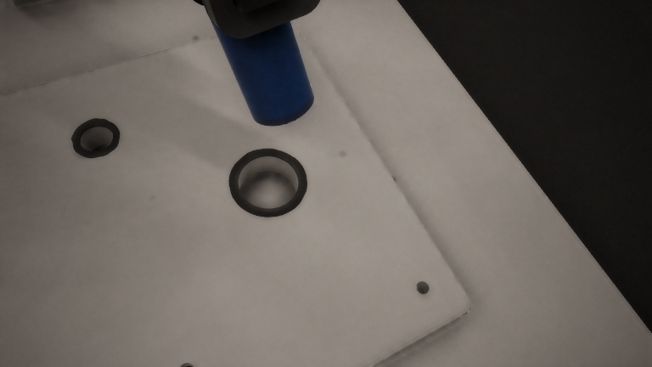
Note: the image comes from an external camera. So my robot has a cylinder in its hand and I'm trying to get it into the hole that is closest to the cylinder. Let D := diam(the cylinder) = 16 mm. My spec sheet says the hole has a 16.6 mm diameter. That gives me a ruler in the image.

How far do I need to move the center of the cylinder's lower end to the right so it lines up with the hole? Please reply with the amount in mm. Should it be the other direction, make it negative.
-2.4

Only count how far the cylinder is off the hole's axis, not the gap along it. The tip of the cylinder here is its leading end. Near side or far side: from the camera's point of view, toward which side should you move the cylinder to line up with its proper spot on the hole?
Near side

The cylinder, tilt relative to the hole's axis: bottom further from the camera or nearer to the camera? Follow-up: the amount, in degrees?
Nearer, 19 deg

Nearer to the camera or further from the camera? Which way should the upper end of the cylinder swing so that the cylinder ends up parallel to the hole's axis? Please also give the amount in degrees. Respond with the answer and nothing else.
Nearer, 19 deg

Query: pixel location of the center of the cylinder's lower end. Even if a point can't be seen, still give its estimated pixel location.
(283, 106)

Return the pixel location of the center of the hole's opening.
(268, 181)

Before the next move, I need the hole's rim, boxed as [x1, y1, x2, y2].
[238, 155, 298, 208]

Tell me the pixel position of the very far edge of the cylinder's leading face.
(288, 88)

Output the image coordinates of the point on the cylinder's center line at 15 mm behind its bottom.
(263, 53)

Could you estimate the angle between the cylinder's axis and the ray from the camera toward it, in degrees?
58 deg

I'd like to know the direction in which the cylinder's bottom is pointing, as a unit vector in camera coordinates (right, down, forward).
[0.25, 0.70, 0.67]

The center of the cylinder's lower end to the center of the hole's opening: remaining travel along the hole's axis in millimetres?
23.3 mm

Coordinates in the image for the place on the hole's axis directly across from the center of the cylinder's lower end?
(271, 135)

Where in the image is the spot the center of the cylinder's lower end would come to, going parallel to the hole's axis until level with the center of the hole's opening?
(279, 155)

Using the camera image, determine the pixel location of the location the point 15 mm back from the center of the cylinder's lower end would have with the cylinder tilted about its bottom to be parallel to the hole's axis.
(287, 65)

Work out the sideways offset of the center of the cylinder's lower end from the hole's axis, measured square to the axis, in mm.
8.9 mm
